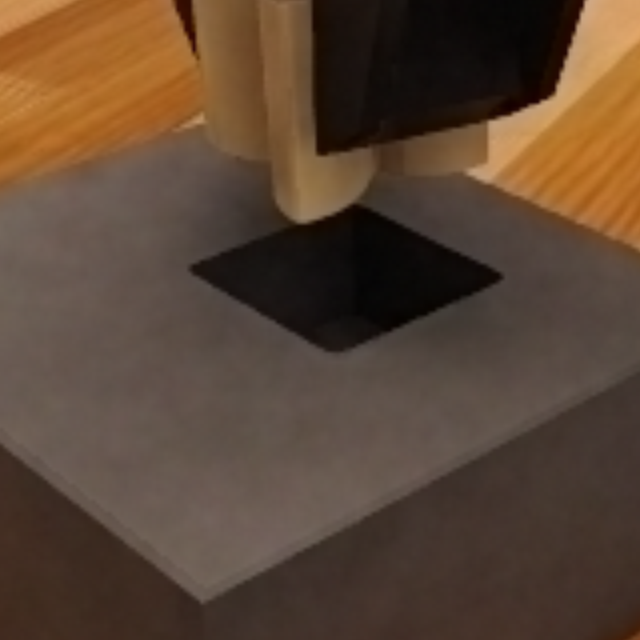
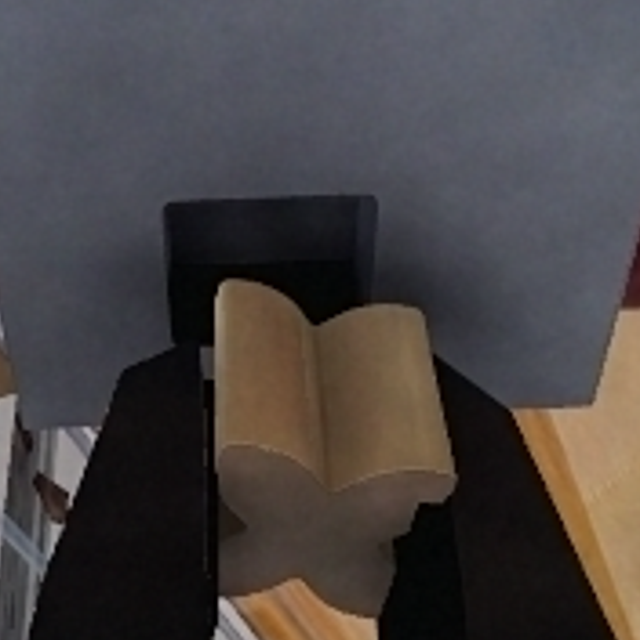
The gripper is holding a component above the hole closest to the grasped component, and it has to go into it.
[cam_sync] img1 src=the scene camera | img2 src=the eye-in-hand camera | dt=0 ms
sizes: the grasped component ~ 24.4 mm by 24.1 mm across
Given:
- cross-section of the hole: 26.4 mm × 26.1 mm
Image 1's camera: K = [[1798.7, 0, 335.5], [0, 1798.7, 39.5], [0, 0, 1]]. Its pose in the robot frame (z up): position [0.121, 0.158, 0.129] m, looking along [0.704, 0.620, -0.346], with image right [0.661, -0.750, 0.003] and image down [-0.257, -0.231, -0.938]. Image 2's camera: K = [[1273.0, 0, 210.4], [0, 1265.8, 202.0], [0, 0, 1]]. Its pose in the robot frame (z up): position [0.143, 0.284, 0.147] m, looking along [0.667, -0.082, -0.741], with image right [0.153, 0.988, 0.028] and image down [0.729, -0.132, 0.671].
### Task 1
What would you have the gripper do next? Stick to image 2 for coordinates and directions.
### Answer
Swing the component's rear end 6.1 degrees further from the camera, pivoting on its leading end. Roll it 13.4 degrees anticlockwise, as seen from its rear end. Shift the component 2 mm to the left and 2 mm nearer to the camera. Then push it straight in.

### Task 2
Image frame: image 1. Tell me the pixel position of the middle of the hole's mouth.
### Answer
(345, 272)

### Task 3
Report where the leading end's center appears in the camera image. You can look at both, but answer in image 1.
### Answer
(344, 149)

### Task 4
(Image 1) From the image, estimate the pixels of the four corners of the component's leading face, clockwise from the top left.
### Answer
(201, 136), (386, 81), (495, 163), (296, 228)

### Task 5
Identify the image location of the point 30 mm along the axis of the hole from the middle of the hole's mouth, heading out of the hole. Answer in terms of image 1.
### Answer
(346, 21)

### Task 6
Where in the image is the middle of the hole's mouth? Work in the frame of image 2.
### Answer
(270, 274)

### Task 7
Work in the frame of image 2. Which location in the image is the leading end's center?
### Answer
(299, 367)

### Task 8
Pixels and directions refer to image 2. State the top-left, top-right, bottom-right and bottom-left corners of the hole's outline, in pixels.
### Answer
(160, 201), (379, 192), (368, 339), (171, 347)

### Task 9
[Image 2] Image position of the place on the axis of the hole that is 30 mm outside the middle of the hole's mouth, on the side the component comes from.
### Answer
(287, 470)

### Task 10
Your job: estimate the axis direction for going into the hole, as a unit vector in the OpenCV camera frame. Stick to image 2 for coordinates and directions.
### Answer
[-0.03, -0.67, 0.74]

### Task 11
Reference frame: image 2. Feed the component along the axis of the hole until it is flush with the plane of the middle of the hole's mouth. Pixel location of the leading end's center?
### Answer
(290, 285)

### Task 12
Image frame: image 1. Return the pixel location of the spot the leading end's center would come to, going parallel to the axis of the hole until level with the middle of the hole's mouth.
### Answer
(344, 258)

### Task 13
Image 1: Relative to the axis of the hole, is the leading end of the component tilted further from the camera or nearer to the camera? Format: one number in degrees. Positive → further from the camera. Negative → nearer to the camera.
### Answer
5.0

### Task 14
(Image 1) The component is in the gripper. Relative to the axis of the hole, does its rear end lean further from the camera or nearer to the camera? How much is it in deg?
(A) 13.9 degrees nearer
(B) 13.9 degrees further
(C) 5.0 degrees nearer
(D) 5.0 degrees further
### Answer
C
